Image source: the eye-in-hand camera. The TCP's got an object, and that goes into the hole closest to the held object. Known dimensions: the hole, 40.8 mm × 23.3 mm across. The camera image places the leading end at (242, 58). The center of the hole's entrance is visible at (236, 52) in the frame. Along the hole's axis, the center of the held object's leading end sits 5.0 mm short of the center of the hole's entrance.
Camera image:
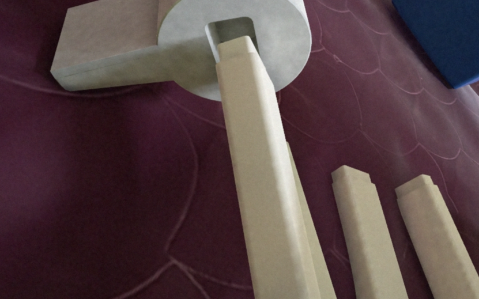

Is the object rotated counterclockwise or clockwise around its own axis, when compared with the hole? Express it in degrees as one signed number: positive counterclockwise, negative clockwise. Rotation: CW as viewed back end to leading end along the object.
9

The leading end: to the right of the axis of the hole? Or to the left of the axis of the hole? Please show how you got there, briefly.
Leading end at (242, 58), hole at (236, 52)
Gap along the axis ≈ 5.0 mm
Pushed straight in, it lands at (242, 51)
Its miss has a component of 6.2 px right
Scale that way ≈ 1.95 px/mm
Offset = 6.2 / 1.95 = 3.2 mm
Answer: right

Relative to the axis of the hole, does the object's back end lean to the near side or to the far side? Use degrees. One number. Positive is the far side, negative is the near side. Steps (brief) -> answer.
Leading end at (242, 58)
50 mm back along its center line: (260, 148)
If it were straight, that would be at (250, 137)
The difference has a component of 14.7 px to the far side
At about 1.27 px/mm, that's 14.7 / 1.27 = 11.6 mm
Its back end leans asin(11.6 / 50) = 13° that way, so its leading end points to the near side
Answer: 13

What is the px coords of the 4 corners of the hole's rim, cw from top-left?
(203, 23), (251, 15), (264, 76), (223, 83)

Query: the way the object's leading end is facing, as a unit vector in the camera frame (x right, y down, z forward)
[-0.20, -0.92, 0.33]

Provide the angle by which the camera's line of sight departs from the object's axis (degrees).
56°
